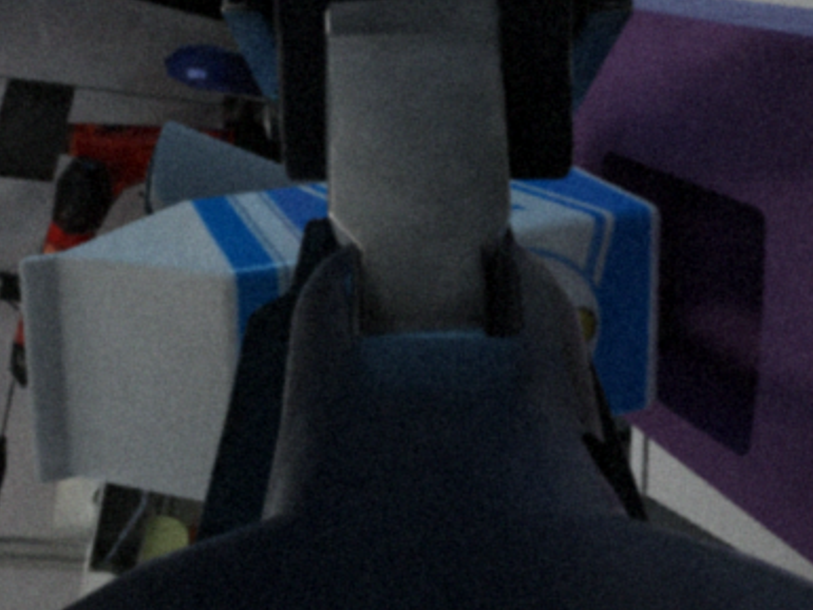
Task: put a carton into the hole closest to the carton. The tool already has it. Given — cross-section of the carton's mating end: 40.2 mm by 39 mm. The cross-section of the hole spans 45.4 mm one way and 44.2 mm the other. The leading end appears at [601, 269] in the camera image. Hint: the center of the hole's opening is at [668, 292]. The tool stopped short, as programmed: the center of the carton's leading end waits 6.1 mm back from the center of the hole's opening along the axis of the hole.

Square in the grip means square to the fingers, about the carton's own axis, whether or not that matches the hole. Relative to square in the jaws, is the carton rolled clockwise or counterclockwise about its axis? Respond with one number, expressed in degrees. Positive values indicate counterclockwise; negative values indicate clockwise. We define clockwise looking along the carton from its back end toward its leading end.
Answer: -5

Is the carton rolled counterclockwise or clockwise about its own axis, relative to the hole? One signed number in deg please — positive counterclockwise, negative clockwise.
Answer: -1

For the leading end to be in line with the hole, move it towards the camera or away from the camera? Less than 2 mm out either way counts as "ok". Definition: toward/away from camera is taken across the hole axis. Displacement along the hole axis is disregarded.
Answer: Towards

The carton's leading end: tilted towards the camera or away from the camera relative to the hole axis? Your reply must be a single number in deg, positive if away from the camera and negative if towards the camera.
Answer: -4

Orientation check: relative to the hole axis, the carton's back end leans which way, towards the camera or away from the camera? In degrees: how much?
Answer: Away, 4°
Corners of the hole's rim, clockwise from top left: [601, 148], [769, 212], [751, 468], [590, 353]
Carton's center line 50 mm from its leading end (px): [361, 313]
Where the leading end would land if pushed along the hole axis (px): [627, 266]
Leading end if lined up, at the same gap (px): [642, 296]
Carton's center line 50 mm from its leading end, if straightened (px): [366, 303]
